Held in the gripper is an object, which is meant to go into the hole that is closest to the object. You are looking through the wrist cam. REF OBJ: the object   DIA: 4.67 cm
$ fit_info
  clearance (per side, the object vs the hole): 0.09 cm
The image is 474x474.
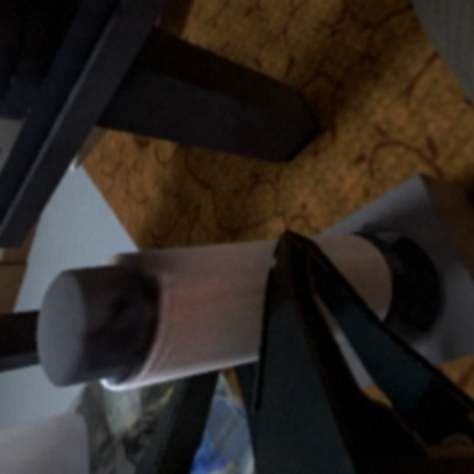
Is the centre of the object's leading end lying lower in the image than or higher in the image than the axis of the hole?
Higher

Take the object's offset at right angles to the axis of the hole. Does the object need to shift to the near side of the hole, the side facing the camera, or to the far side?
near
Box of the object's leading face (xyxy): [318, 231, 406, 335]
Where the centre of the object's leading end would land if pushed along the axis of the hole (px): (361, 281)
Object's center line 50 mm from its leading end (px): (291, 293)
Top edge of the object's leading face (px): (349, 232)
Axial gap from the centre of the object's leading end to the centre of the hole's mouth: 2 mm

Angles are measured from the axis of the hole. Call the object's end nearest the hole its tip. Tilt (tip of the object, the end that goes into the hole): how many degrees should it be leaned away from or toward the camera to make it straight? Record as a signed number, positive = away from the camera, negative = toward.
-5°

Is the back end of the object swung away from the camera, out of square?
No
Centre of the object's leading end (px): (358, 282)
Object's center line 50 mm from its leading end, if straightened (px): (283, 294)
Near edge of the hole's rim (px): (439, 279)
